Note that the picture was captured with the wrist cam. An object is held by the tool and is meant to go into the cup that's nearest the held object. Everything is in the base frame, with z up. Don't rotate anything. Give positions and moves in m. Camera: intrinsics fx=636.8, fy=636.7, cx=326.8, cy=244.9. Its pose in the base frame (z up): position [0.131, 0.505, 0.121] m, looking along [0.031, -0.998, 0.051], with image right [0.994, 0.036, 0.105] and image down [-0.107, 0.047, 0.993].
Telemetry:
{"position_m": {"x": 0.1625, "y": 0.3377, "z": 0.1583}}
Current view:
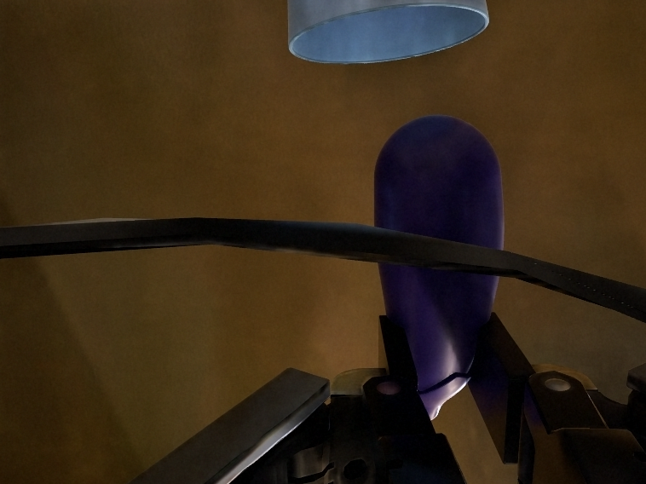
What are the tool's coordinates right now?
{"x": 0.1625, "y": 0.3377, "z": 0.1583}

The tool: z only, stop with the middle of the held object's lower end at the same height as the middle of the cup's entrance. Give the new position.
{"x": 0.1625, "y": 0.3377, "z": 0.1373}

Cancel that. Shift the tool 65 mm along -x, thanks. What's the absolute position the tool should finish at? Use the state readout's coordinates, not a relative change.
{"x": 0.0975, "y": 0.3377, "z": 0.1583}
